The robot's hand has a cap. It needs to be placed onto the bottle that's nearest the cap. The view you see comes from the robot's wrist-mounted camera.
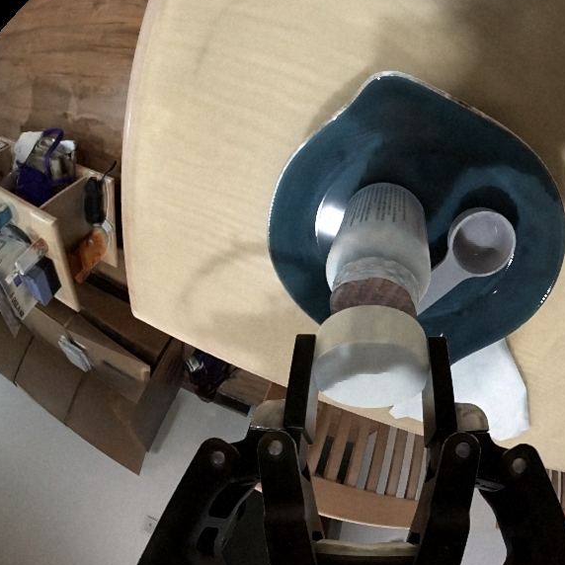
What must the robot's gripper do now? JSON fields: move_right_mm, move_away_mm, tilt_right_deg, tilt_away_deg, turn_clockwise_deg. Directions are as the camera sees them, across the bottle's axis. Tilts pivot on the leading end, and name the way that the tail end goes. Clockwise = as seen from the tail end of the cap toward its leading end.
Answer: {"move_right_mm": -0.8, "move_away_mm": -5.8, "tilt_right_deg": -6, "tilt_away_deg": 1, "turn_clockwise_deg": 0}
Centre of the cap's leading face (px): (370, 345)
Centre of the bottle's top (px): (373, 312)
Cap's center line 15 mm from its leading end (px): (370, 376)
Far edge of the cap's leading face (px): (366, 376)
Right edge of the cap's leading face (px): (424, 348)
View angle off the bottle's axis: 44.3 degrees
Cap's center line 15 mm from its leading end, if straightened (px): (366, 376)
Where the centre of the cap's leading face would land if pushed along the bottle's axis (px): (374, 322)
